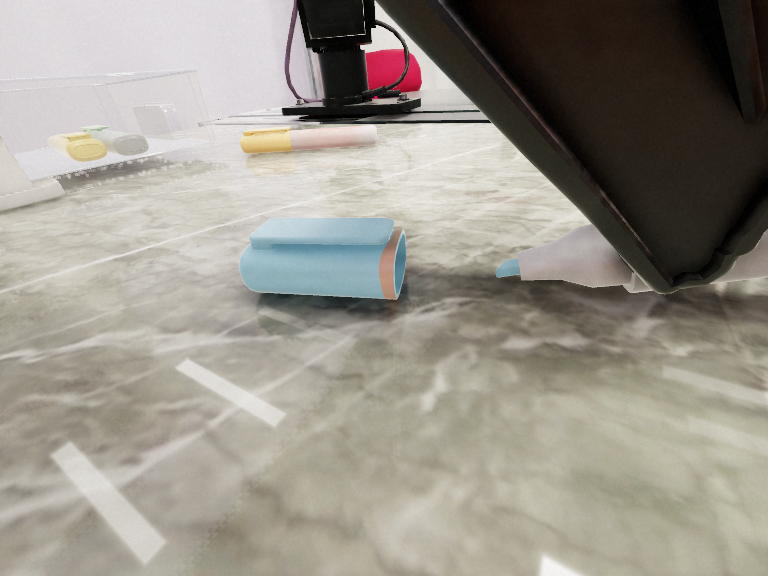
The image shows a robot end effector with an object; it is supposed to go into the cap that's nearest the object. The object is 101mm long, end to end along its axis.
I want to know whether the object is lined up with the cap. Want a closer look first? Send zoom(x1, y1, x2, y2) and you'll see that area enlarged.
zoom(290, 120, 610, 440)
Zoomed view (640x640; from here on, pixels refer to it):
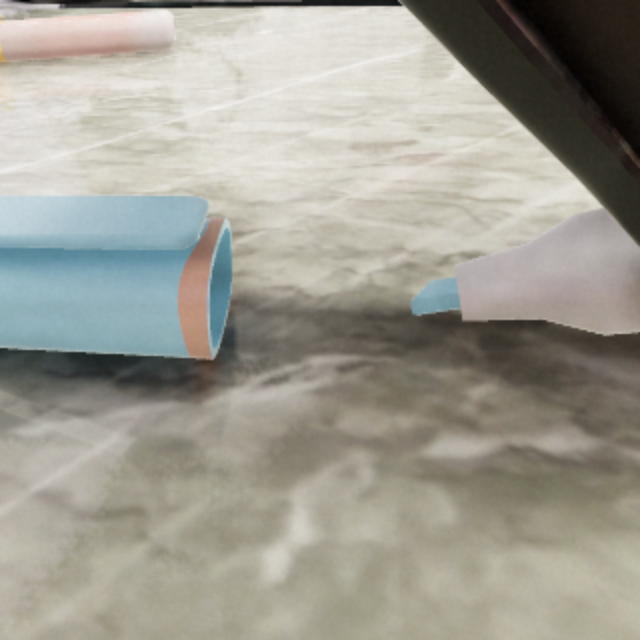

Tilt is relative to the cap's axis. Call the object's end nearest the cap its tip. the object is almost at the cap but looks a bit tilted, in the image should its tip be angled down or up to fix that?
its tip should be angled up.

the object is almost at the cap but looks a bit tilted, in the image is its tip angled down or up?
its tip is angled down.

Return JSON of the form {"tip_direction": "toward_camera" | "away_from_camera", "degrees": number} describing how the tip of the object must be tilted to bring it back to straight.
{"tip_direction": "toward_camera", "degrees": 11.2}

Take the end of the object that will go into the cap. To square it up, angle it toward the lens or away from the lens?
Toward the lens

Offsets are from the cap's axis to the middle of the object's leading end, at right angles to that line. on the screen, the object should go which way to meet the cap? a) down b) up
b
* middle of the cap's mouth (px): (221, 285)
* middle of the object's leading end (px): (411, 303)
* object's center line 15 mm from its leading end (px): (535, 284)
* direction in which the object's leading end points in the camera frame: [-0.91, 0.14, 0.39]
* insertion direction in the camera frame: [-0.98, -0.04, 0.19]
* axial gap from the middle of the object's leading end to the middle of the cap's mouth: 25.7 mm
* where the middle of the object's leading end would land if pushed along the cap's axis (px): (222, 297)
